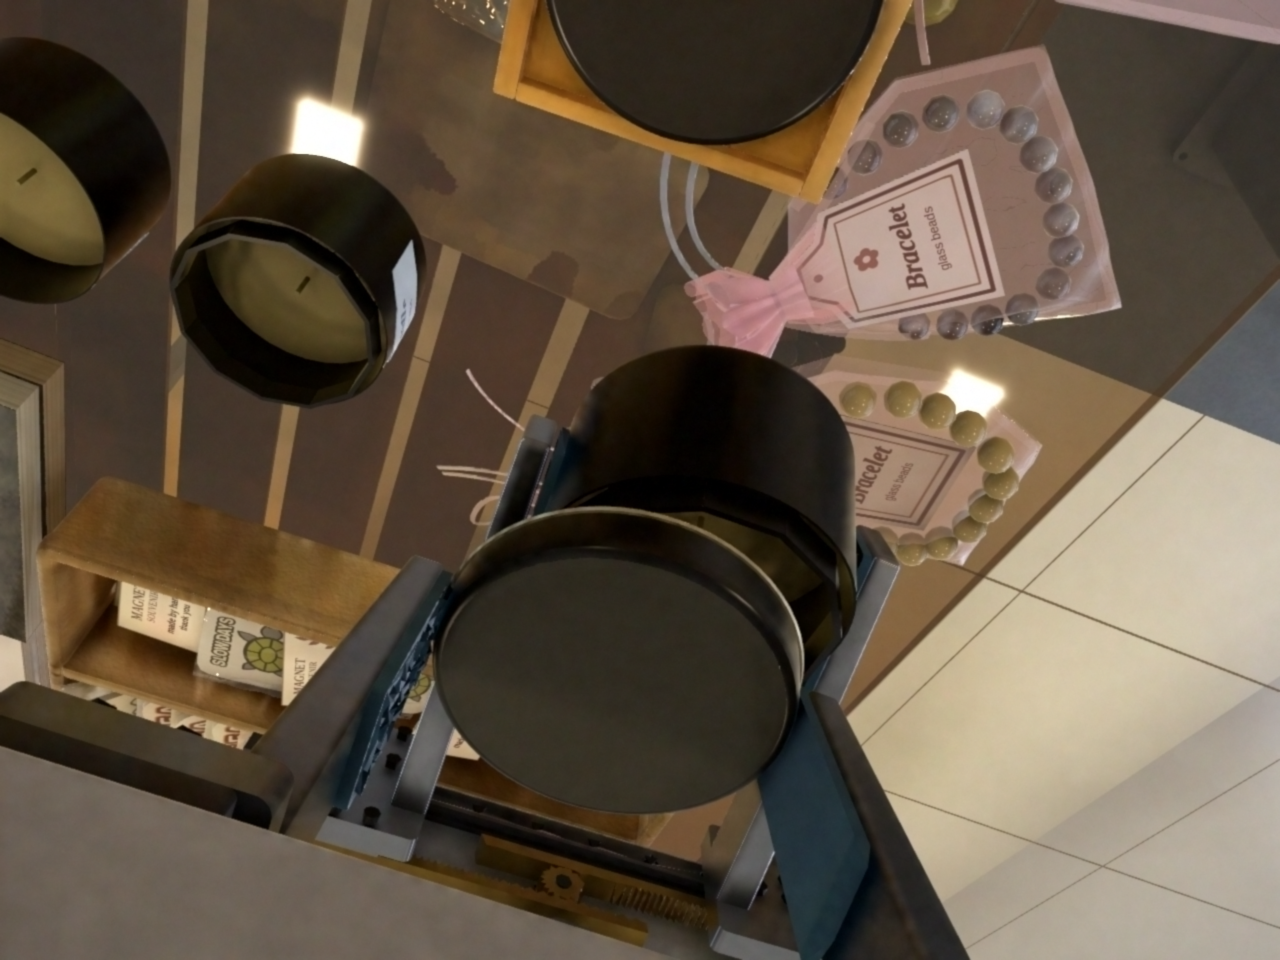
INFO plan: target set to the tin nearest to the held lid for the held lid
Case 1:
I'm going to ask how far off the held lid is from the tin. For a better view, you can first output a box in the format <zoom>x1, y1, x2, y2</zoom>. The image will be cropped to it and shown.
<zoom>330, 210, 1080, 960</zoom>
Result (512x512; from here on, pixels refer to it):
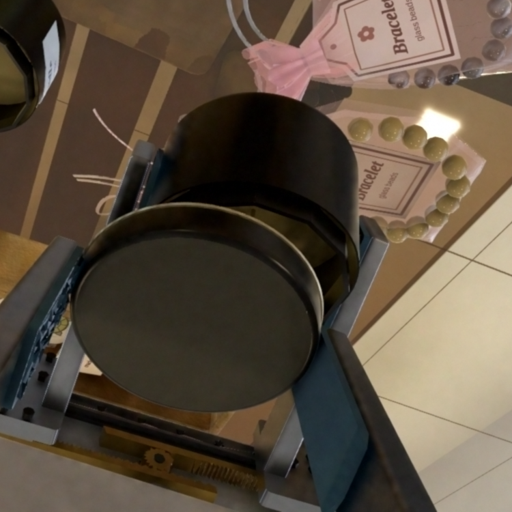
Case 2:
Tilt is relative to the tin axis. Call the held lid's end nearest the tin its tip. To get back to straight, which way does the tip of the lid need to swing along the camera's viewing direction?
Toward the camera
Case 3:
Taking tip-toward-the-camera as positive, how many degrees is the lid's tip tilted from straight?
-9.6 degrees
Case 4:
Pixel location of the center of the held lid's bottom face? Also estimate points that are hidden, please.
(197, 304)
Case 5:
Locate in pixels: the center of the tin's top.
(243, 276)
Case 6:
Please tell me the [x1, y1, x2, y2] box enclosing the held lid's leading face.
[76, 201, 323, 388]
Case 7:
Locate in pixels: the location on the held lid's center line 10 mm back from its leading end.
(191, 330)
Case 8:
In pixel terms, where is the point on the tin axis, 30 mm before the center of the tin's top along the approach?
(230, 369)
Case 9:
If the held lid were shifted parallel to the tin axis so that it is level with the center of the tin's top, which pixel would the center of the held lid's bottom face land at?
(204, 270)
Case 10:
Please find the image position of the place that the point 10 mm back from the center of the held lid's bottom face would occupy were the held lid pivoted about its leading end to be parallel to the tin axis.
(191, 334)
